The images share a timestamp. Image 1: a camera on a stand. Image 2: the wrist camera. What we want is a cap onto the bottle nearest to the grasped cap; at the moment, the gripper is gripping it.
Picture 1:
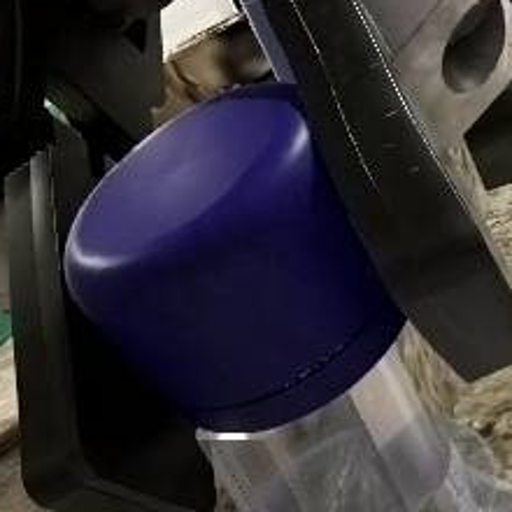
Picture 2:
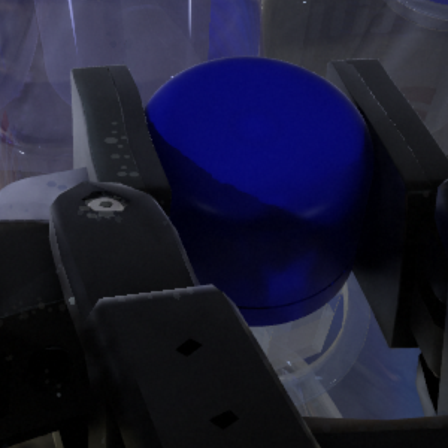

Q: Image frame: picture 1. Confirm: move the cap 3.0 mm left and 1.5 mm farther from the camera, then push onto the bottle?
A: Not yet. Tilt the cap's tail end 8° right and 15° farther from the camera, pivoting on its lower end. Then make that move, and guide it straight on.
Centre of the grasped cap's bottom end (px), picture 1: (288, 320)
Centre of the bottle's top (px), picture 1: (284, 373)
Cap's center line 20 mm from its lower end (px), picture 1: (178, 174)
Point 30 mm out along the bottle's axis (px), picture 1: (147, 119)
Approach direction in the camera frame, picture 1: [0.46, 0.83, 0.32]
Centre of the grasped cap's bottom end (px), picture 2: (243, 233)
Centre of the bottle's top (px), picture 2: (266, 251)
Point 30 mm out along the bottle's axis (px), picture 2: (283, 155)
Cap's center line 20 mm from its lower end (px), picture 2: (255, 129)
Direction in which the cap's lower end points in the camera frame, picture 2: [0.01, 0.76, 0.65]
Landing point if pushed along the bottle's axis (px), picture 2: (241, 249)
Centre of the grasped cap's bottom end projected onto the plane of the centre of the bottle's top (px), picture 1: (311, 365)
